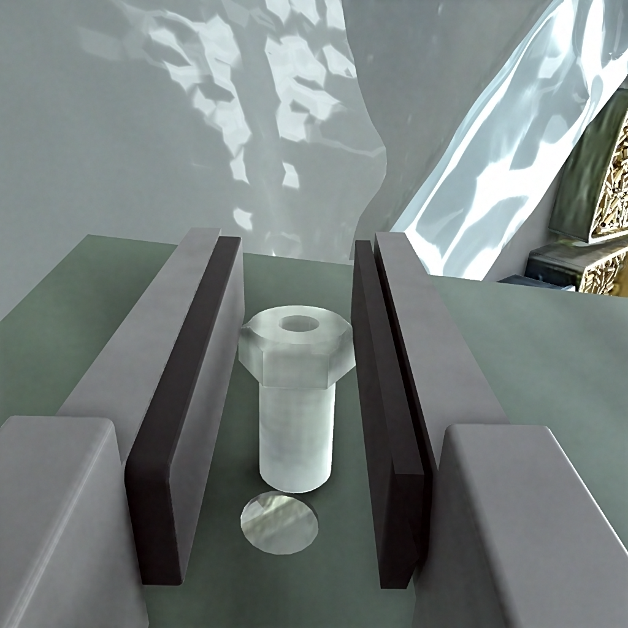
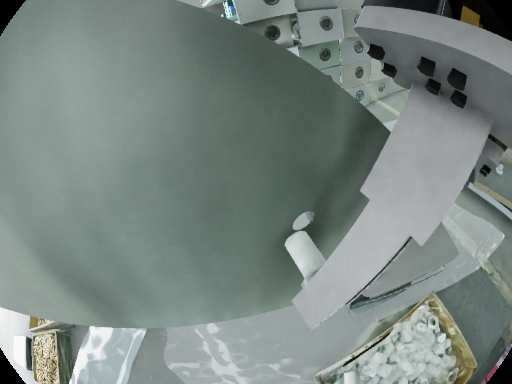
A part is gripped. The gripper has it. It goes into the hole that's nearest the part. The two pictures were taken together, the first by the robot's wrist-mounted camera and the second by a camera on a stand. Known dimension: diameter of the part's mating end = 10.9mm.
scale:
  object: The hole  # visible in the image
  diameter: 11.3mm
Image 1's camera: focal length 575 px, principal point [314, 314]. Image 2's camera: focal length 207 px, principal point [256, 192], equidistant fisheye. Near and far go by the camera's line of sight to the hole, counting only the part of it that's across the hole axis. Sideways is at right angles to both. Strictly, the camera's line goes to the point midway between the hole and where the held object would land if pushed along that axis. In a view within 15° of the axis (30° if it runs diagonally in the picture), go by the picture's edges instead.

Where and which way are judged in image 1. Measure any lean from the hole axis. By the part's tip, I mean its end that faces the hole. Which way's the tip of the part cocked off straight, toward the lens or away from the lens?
Toward
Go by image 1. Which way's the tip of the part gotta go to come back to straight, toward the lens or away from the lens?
Away
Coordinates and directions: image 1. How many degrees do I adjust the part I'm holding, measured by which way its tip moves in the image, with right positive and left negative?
-5.2°
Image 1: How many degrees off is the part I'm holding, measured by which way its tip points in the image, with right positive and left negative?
5.2°
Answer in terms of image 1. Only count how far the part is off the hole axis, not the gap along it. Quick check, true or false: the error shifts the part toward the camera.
False
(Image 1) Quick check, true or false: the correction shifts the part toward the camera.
True
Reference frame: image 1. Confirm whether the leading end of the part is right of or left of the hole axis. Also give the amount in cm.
Right, 0.13 cm
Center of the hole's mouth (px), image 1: [280, 521]
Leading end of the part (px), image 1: [295, 472]
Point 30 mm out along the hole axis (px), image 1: [302, 347]
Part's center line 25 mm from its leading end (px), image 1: [298, 323]
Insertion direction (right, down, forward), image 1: [-0.12, 0.86, 0.49]
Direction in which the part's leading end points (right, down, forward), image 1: [-0.03, 0.92, 0.38]
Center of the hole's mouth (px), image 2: [303, 221]
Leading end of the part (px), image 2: [294, 238]
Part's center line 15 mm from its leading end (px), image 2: [313, 265]
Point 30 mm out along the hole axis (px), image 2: [347, 274]
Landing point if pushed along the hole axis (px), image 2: [292, 235]
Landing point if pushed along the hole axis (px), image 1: [294, 481]
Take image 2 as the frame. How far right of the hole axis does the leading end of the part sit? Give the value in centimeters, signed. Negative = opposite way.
-0.75
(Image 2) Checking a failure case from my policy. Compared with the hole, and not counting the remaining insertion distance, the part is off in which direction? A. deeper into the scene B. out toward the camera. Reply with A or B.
A
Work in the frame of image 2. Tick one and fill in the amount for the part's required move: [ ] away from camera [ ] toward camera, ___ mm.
Toward camera, 3.0 mm
